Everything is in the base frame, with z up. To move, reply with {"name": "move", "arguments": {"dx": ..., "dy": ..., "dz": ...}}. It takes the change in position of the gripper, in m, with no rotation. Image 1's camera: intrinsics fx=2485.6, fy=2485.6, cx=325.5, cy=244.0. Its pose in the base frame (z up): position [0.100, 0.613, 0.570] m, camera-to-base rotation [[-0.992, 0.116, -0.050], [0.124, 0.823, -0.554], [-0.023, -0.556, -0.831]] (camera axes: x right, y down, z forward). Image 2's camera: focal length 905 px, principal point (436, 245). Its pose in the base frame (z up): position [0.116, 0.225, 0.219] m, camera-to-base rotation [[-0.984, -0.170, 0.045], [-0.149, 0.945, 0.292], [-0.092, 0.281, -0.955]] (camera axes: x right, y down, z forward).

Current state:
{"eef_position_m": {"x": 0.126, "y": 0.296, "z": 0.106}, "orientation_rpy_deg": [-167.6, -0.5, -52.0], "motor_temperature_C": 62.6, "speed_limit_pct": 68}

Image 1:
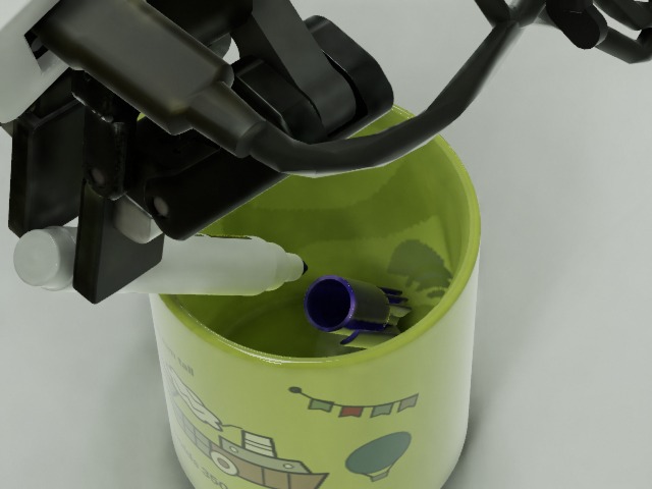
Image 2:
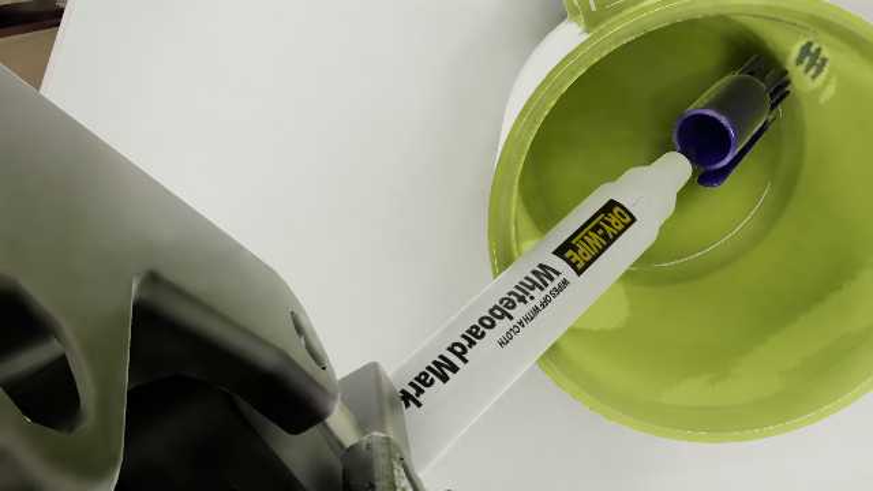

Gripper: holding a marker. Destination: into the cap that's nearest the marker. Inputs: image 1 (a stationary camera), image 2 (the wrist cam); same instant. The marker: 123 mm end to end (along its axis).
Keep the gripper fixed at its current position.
{"name": "move", "arguments": {"dx": 0.000, "dy": 0.000, "dz": 0.000}}
